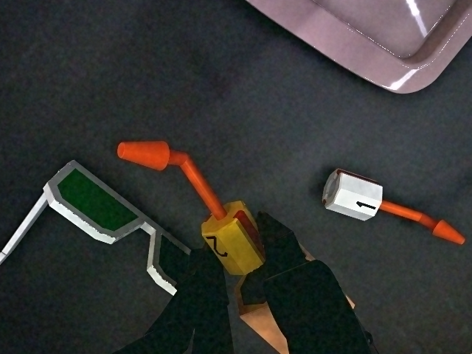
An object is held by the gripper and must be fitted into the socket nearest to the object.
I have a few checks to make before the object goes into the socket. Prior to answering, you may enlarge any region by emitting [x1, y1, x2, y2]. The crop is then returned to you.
[80, 60, 370, 350]
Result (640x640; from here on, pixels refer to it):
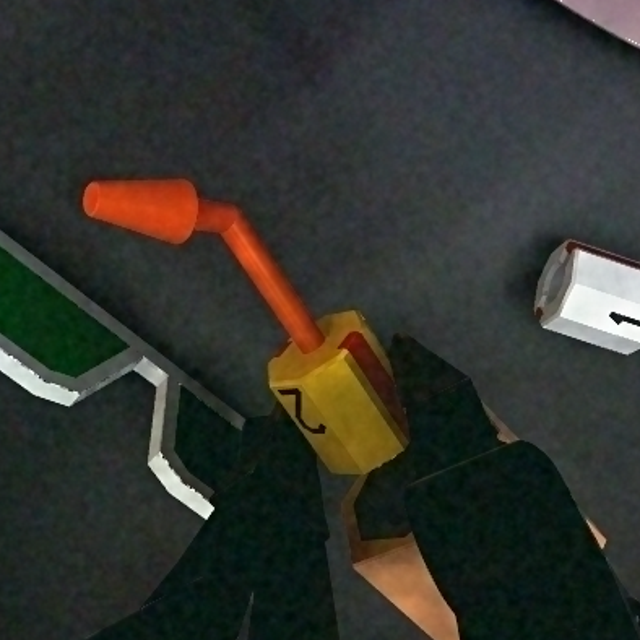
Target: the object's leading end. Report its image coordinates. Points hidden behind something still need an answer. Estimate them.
(375, 436)
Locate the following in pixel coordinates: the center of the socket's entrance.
(413, 470)
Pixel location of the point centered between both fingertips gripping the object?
(353, 386)
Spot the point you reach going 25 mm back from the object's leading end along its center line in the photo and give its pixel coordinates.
(318, 352)
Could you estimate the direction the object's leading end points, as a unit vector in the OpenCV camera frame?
[0.51, 0.80, 0.31]
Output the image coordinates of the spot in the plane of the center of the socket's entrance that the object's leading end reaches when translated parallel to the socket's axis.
(415, 474)
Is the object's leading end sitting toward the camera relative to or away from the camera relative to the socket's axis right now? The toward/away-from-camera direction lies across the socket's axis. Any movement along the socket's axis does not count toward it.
Toward
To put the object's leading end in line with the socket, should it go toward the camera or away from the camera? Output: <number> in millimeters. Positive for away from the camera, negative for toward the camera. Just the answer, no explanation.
2.0
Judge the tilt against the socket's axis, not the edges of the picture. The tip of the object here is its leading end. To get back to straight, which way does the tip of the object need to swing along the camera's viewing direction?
Toward the camera
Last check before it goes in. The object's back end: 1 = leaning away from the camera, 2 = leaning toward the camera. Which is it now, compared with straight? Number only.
2
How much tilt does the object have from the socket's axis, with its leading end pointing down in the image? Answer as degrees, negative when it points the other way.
10.4
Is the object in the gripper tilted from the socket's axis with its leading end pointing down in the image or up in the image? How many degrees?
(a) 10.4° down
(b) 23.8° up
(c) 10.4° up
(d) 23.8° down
a
